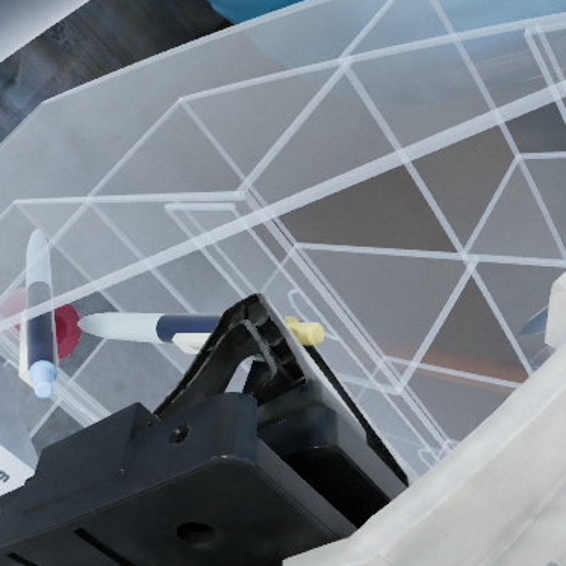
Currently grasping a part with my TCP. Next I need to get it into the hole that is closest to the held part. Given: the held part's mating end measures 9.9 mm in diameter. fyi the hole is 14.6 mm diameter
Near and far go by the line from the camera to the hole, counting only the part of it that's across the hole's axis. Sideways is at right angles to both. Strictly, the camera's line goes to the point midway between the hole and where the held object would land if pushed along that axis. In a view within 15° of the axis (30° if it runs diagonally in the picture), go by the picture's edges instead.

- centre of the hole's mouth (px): (51, 330)
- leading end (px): (80, 323)
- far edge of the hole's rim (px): (65, 336)
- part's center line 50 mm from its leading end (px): (136, 326)
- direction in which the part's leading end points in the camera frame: [-0.61, 0.09, 0.79]
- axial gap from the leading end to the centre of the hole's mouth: 11 mm
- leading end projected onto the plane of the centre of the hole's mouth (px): (71, 320)
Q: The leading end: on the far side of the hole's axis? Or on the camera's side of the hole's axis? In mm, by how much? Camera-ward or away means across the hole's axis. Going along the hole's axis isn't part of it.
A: far side, 7 mm
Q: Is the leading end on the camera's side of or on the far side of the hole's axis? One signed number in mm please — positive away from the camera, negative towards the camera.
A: 7
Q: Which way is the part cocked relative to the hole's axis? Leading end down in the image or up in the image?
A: down
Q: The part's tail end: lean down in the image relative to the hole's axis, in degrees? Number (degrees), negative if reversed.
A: -8
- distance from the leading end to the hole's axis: 10 mm
